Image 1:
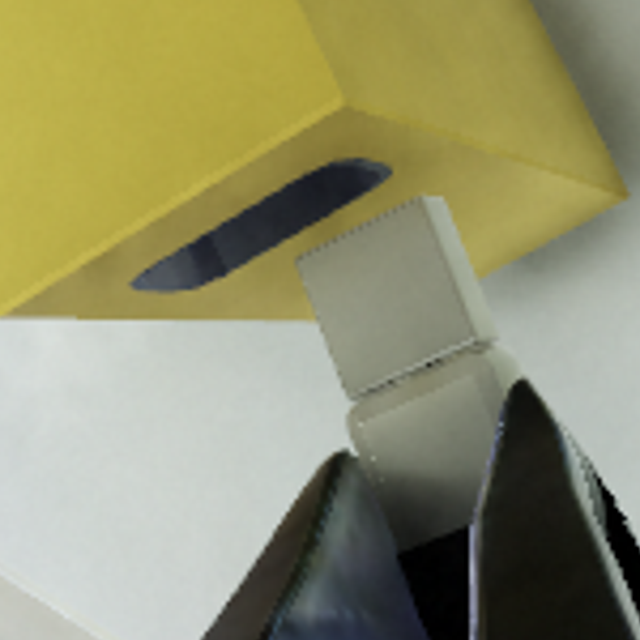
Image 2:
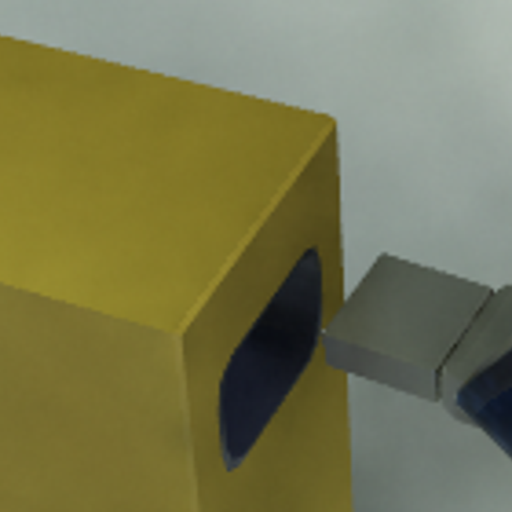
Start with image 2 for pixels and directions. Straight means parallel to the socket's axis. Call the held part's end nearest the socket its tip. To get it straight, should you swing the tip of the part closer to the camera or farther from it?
closer

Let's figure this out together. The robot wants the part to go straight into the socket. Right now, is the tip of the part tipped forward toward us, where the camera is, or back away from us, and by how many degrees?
Back away from us, 3.2 degrees.

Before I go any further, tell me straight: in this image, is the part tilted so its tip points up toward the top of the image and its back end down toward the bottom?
Yes

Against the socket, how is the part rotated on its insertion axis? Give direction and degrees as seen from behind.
Anticlockwise 3.7°

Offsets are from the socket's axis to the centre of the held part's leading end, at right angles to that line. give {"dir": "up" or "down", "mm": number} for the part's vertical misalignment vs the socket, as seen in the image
{"dir": "up", "mm": 7}

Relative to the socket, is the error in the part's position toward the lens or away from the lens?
Away from the lens

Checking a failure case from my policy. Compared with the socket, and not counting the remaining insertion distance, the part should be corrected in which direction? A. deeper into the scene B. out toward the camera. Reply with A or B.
B
